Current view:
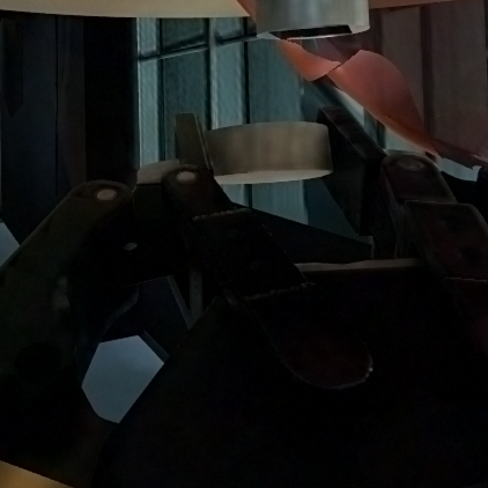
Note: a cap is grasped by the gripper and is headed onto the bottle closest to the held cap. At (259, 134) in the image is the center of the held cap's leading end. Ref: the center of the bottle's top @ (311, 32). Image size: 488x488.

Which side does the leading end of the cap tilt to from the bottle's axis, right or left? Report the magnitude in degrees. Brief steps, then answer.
Leading end at (259, 134)
10 mm back along its center line: (262, 168)
If it were straight, that would be at (261, 168)
The difference has a component of 2.3 px right
At about 3.44 px/mm, that's 2.3 / 3.44 = 0.7 mm
Its rear end leans asin(0.7 / 10) = 4° that way, so its leading end points left
Answer: left, 4°
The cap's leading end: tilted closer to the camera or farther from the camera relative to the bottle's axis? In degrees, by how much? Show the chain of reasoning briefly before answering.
If it were straight, the cap would be seen about 93° from end-on
It's seen about 81° from end-on
Its rear end leans 93 - 81 = 12° closer to the camera, so its leading end points farther from the camera
Answer: farther, 12°
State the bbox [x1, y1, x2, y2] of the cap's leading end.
[194, 121, 328, 145]
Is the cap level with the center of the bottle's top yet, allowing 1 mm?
no
